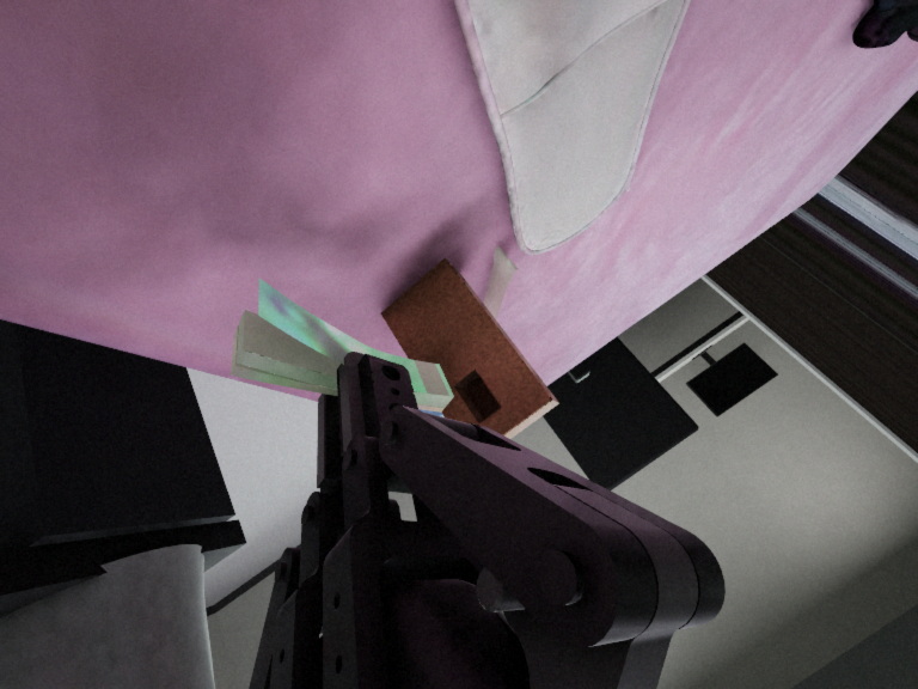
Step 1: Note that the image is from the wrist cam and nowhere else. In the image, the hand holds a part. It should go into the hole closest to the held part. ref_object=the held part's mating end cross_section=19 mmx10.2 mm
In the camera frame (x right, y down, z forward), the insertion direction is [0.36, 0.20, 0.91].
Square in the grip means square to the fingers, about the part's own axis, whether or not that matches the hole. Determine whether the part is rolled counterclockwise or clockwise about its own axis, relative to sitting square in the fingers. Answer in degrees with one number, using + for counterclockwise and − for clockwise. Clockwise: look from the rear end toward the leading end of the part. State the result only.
1.4
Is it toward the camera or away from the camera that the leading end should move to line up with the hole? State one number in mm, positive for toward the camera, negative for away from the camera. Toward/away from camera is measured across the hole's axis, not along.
7.4
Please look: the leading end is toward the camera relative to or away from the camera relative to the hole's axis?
Away
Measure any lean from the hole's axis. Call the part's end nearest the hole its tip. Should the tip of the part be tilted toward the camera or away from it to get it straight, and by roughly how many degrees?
Away from the camera, 28.3°
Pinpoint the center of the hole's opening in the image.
[476, 396]
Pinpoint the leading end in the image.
[440, 387]
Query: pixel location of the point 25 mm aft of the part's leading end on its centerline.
[388, 375]
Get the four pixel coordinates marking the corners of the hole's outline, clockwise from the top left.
[453, 385], [475, 369], [501, 407], [478, 424]
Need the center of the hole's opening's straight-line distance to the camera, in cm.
18.3 cm
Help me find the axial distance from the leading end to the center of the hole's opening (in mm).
26.2
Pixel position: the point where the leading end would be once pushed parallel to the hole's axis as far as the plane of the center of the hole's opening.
[462, 393]
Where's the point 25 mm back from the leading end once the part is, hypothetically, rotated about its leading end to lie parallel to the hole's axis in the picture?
[411, 380]
